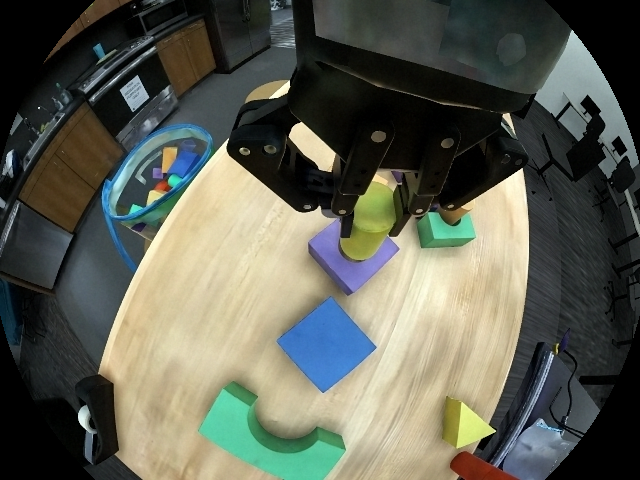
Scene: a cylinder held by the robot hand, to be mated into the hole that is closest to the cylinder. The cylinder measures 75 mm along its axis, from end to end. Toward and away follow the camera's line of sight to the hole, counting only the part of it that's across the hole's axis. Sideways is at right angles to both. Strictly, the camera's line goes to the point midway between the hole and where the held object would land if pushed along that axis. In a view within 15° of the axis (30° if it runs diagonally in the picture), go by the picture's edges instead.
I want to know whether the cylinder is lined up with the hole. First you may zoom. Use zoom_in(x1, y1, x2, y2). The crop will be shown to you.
zoom_in(300, 190, 410, 300)
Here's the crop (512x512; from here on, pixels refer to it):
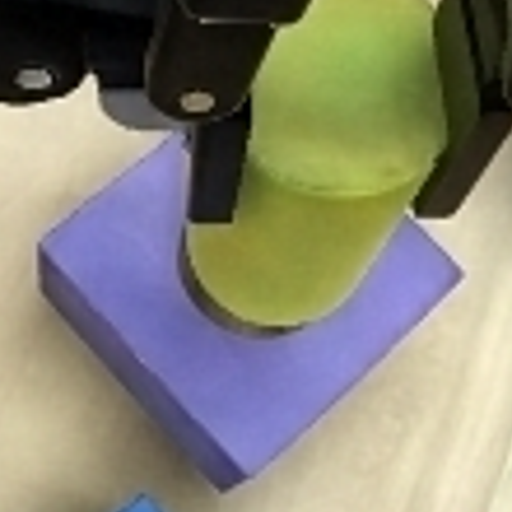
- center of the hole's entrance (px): (258, 258)
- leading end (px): (278, 237)
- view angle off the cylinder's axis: 20°
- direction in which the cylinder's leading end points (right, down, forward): [0.05, 0.32, 0.95]
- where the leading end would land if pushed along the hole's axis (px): (250, 285)
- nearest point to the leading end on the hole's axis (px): (287, 207)
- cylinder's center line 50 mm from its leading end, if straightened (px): (340, 133)
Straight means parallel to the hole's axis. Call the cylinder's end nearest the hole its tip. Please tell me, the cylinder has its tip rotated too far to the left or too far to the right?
Too far to the right.
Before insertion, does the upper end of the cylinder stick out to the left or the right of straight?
left
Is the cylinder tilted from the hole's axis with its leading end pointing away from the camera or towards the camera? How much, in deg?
away, 4°
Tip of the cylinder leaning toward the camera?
No
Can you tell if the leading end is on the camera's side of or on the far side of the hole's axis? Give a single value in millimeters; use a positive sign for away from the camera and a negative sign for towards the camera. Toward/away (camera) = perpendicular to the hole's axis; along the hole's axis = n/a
-7.0
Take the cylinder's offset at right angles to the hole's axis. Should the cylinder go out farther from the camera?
Yes
